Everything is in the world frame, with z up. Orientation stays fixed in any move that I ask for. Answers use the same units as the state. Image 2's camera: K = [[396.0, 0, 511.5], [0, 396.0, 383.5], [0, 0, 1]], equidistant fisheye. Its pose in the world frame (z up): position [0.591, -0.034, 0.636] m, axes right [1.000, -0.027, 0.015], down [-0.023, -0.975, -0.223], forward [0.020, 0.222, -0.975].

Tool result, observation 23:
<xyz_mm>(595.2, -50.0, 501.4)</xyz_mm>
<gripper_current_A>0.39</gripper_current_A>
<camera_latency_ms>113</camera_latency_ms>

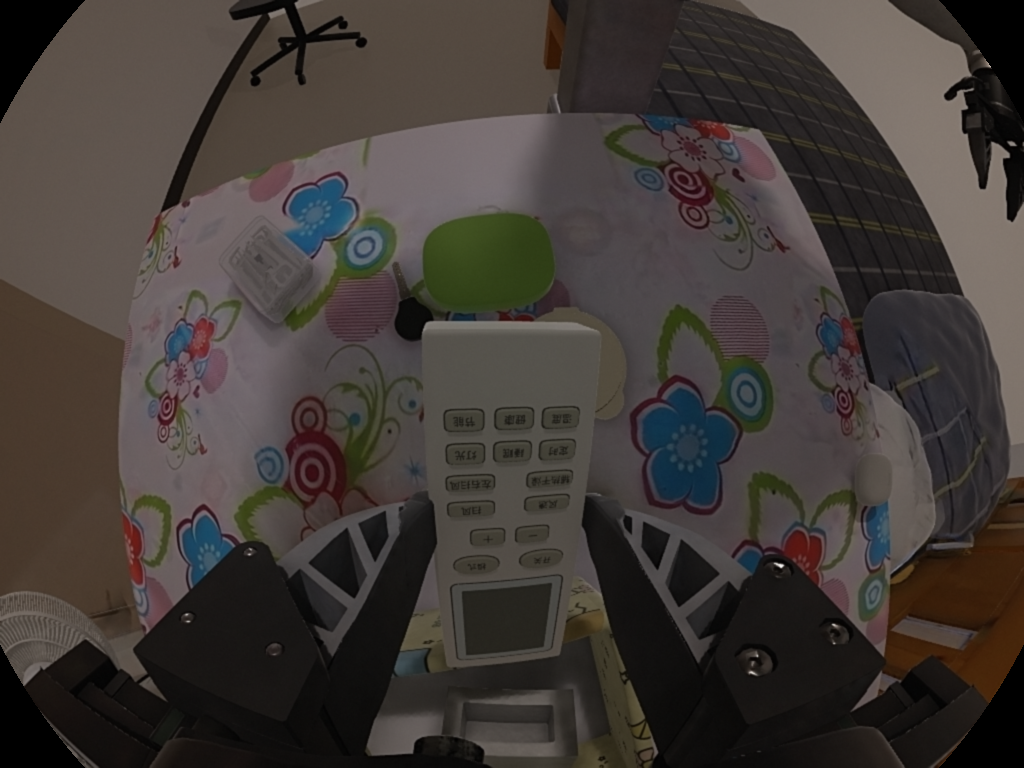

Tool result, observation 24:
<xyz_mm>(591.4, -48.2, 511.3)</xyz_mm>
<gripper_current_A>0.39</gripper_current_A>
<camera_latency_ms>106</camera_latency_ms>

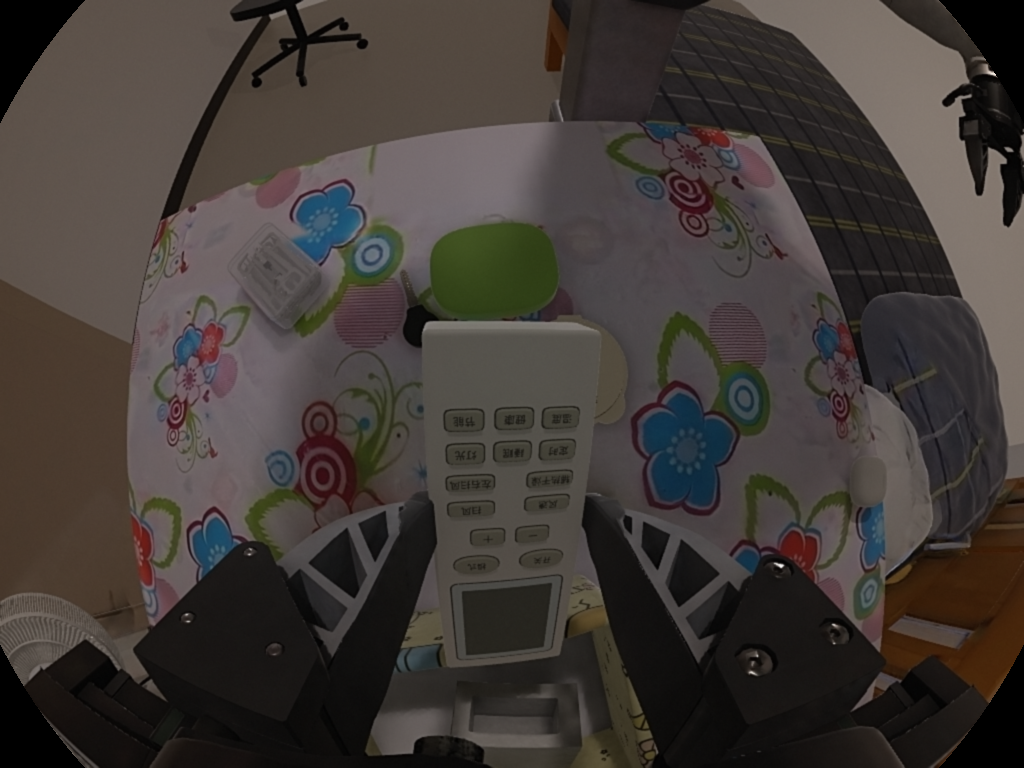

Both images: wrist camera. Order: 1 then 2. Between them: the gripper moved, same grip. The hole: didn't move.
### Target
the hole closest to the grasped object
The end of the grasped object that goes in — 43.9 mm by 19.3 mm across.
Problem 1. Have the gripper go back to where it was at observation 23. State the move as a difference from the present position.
(3.8, -1.8, -9.9)
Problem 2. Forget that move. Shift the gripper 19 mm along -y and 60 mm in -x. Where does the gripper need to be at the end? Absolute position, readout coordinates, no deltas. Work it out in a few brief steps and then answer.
Now at (591.4, -48.2, 511.3)
Move by (-60.0, -19.0, 0.0)
x: 591.4 - 60.0 = 531.4
y: -48.2 - 19.0 = -67.2
z: 511.3 + 0.0 = 511.3
Answer: (531.4, -67.2, 511.3)
